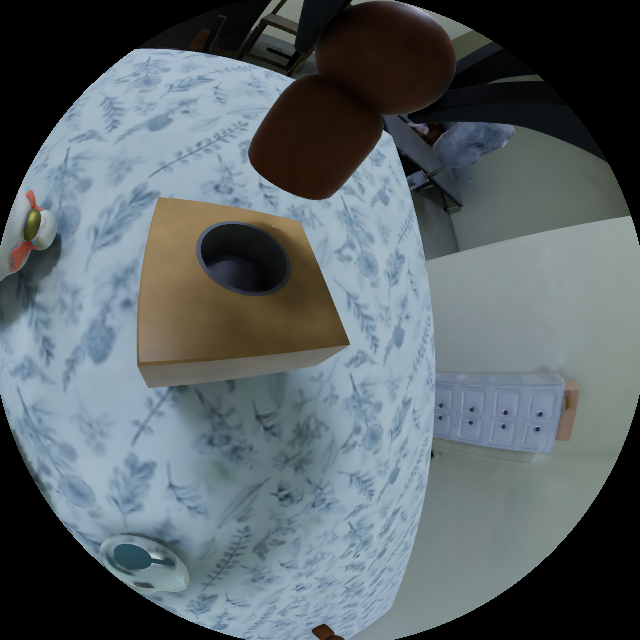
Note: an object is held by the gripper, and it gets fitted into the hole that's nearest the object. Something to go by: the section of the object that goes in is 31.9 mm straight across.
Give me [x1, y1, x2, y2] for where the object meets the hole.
[80, 0, 470, 390]
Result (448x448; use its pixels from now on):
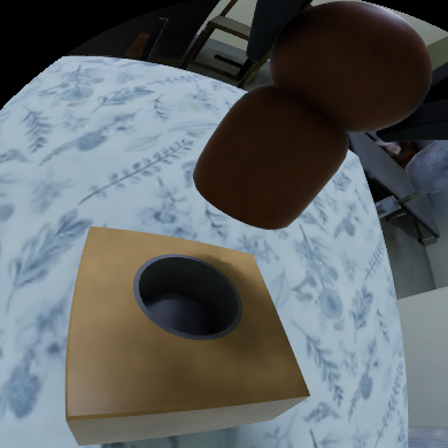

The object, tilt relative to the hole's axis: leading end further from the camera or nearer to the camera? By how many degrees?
2° further

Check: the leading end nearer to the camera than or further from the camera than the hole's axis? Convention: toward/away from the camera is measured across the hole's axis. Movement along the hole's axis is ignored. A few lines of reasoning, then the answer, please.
Leading end at (241, 198), hole at (190, 291)
Gap along the axis ≈ 30.0 mm
Pushed straight in, it lands at (199, 272)
Its miss has a component of 20.9 px further from the camera
Scale that way ≈ 1.93 px/mm
Offset = 20.9 / 1.93 = 10.8 mm
=> Further
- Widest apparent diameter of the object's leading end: 106 px
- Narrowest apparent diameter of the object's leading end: 38 px
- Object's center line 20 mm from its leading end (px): (282, 141)
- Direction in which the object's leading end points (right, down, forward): [-0.56, 0.44, 0.70]
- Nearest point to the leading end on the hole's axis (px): (234, 211)
